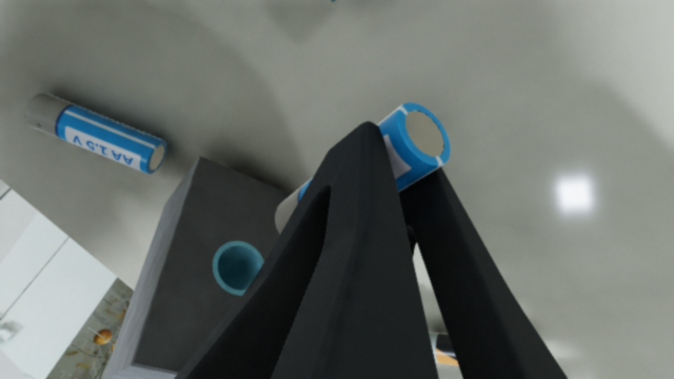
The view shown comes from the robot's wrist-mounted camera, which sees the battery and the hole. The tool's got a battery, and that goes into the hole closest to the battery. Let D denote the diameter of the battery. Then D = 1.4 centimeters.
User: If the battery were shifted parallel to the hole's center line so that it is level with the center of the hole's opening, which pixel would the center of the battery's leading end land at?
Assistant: (243, 262)
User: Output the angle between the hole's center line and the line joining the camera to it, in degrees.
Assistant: 28.3°
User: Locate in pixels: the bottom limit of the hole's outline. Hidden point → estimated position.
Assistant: (237, 289)
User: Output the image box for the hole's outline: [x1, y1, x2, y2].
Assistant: [217, 245, 260, 289]
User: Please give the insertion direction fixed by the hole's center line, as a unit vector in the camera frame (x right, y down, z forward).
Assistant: [-0.56, 0.41, 0.72]
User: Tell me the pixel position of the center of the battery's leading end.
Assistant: (295, 224)
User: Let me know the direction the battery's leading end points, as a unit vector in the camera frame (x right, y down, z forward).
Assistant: [-0.56, 0.41, 0.72]
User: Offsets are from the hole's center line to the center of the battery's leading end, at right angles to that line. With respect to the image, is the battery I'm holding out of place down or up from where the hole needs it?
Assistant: up
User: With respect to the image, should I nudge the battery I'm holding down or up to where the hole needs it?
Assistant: down
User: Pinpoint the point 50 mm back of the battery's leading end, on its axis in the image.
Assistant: (425, 133)
